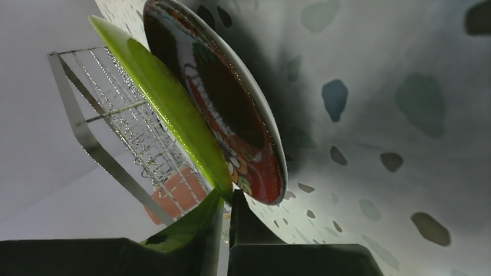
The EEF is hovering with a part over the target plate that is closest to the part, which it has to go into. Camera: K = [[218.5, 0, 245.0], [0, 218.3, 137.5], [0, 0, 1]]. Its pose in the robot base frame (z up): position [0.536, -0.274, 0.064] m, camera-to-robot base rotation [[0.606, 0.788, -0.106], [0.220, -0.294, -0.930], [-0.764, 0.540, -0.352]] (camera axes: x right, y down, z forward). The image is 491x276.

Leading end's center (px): (188, 110)
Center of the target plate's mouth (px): (206, 119)
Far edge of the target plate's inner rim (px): (189, 126)
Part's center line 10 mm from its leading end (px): (177, 117)
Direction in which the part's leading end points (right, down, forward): [0.77, -0.58, 0.26]
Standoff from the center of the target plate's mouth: 6.2 mm
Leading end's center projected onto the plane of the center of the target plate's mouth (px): (195, 106)
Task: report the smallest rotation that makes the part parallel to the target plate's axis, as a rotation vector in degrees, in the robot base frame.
[-6, -1, 0]
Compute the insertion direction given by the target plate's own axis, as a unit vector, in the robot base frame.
[0.00, 0.00, -1.00]
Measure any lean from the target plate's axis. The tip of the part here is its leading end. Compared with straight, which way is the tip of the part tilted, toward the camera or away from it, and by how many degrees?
Toward the camera, 5°
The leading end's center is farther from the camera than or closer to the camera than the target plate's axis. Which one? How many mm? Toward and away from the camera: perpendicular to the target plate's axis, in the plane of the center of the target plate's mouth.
Unclear from this view: probably between 0.0 mm and 12.0 mm farther. A closer look or another angle would help.
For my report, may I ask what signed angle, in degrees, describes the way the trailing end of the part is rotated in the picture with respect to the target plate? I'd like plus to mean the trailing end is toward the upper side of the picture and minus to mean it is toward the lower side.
-3°
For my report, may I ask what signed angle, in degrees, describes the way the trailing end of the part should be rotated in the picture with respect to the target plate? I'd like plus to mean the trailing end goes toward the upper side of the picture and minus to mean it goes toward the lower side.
+3°
